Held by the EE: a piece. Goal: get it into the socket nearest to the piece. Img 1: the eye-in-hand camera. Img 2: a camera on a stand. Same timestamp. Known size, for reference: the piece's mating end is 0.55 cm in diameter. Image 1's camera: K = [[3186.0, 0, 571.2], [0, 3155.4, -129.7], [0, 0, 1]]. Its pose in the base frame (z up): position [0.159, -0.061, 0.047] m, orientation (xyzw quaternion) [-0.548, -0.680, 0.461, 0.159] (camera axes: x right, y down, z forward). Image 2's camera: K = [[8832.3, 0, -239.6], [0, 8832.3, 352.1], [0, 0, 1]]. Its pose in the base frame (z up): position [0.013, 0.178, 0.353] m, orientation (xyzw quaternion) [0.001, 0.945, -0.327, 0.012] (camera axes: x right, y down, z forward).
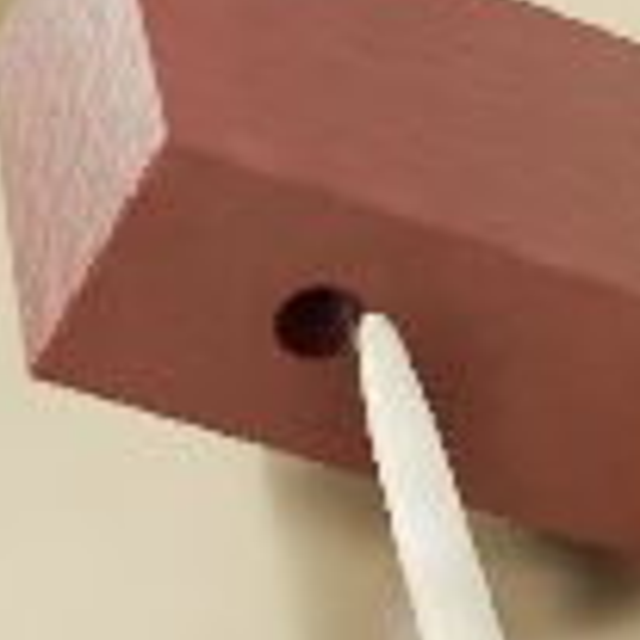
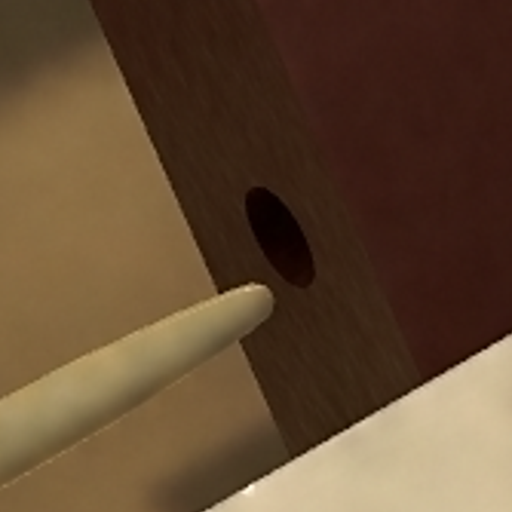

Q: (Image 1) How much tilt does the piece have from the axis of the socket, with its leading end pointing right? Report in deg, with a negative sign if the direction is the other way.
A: 0

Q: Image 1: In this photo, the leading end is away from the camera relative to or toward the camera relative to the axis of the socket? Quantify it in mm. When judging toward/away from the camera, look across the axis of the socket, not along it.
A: Toward, 2.1 mm

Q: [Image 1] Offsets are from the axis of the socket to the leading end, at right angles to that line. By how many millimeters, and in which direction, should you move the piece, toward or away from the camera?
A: 2.1 mm away from the camera
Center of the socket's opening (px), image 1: (319, 322)
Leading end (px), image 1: (372, 321)
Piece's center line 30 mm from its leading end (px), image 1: (436, 550)
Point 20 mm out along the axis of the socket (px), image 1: (358, 468)
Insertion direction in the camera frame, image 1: [-0.22, -0.48, 0.85]
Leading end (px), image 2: (268, 295)
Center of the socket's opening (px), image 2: (279, 237)
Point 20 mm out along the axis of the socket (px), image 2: (45, 369)
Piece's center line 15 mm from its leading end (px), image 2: (90, 394)
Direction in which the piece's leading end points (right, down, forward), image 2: [0.83, -0.45, 0.34]
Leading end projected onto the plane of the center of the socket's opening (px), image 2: (320, 265)
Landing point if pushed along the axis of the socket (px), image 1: (363, 290)
